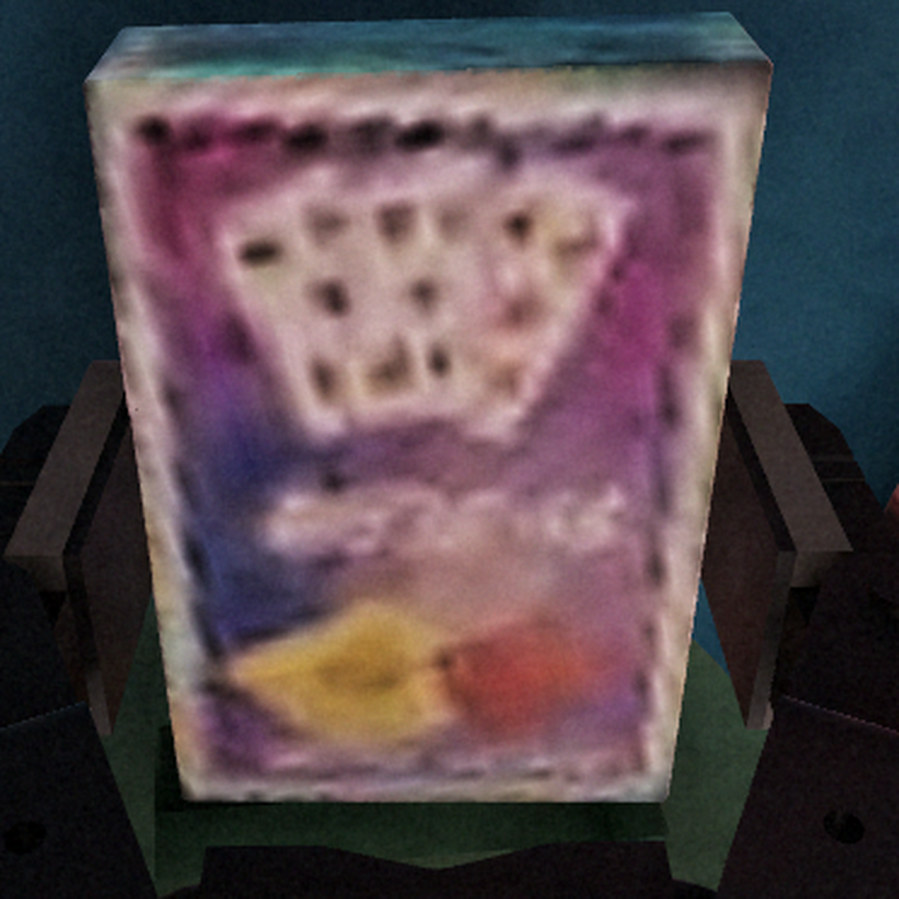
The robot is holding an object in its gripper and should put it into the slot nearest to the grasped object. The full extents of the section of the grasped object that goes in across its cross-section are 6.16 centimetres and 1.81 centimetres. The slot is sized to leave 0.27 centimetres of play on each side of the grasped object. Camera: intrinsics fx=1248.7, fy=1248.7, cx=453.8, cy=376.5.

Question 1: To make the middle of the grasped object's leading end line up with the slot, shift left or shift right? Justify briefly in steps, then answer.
Leading end at (428, 753), slot at (411, 779)
Gap along the axis ≈ 5.3 mm
Pushed straight in, it lands at (424, 779)
Its miss has a component of 12.9 px right
Scale that way ≈ 7.45 px/mm
Offset = 12.9 / 7.45 = 1.7 mm
So: left
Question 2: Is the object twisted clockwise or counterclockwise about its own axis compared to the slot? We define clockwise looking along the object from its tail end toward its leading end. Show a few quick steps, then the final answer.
Across its leading end, its midline runs from (196, 756) to (658, 750)
Matched to the slot, that would run from (193, 787) to (649, 722)
So it's rolled about 10° clockwise
So: clockwise
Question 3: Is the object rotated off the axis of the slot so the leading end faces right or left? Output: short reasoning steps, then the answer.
Leading end at (428, 753)
50 mm back along its center line: (429, 433)
If it were straight, that would be at (483, 454)
The difference has a component of 57.5 px left
At about 9.0 px/mm, that's 57.5 / 9.0 = 6.4 mm
Its tail end leans asin(6.4 / 50) = 7° that way, so its leading end points right
So: right
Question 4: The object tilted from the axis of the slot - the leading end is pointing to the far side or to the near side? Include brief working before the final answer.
If it were straight, the object would be seen about 40° from end-on
It's seen about 43° from end-on
Its tail end leans 43 - 40 = 3° to the far side, so its leading end points to the near side
So: near side
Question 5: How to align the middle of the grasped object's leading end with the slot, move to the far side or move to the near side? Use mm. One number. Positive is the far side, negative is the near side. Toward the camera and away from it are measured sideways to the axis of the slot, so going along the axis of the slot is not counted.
-0.4
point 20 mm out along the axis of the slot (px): (429, 676)
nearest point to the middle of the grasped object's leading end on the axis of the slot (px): (415, 753)
